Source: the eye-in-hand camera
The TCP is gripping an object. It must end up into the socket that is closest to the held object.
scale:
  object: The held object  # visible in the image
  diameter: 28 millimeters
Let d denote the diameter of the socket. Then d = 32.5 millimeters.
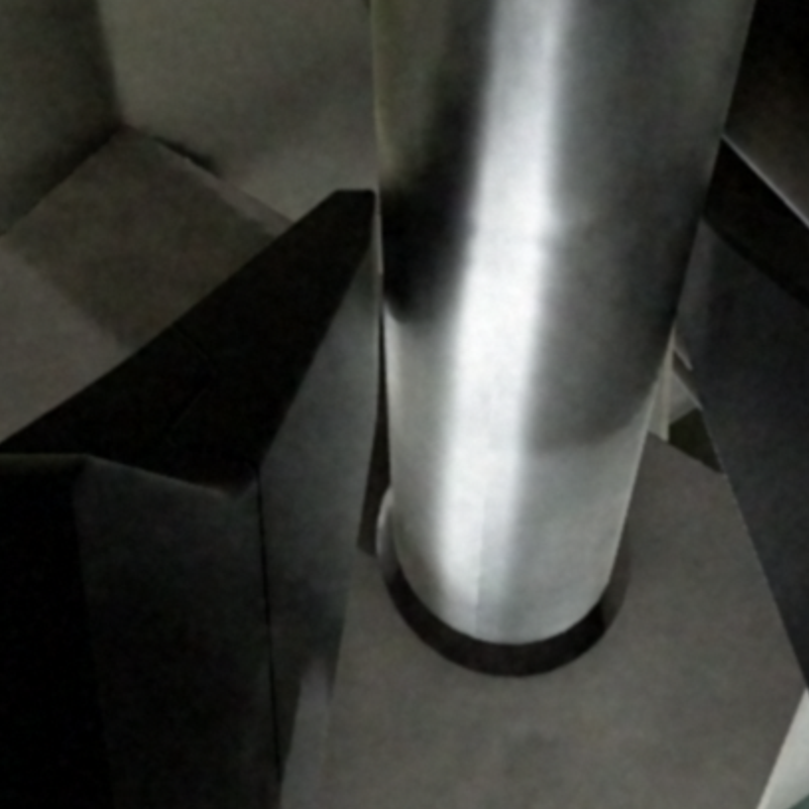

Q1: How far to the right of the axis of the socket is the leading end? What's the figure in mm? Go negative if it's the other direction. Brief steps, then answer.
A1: Leading end at [503, 530], socket at [503, 537]
Gap along the axis ≈ 1.5 mm
Pushed straight in, it lands at [502, 535]
Its miss has a component of 0.7 px left
Scale that way ≈ 7.86 px/mm
Offset = 0.7 / 7.86 = 0.1 mm
Answer: -0.1
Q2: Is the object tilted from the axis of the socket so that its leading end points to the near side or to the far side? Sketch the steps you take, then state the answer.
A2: Leading end at [503, 530]
50 mm back along its center line: [526, 298]
If it were straight, that would be at [525, 322]
The difference has a component of 24.4 px to the far side
At about 8.88 px/mm, that's 24.4 / 8.88 = 2.7 mm
Its tail end leans asin(2.7 / 50) = 3° that way, so its leading end points to the near side
Answer: near side
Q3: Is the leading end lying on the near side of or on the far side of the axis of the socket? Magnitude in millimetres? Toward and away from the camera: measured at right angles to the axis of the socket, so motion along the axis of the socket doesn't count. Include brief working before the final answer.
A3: Leading end at [503, 530], socket at [503, 537]
Gap along the axis ≈ 1.5 mm
Pushed straight in, it lands at [502, 535]
Its miss has a component of 2.1 px to the far side
Scale that way ≈ 7.82 px/mm
Offset = 2.1 / 7.82 = 0.3 mm
Answer: far side, 0.3 mm
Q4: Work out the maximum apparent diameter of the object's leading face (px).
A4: 227 px
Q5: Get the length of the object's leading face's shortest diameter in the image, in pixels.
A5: 210 px
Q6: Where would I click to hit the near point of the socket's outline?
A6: [488, 675]
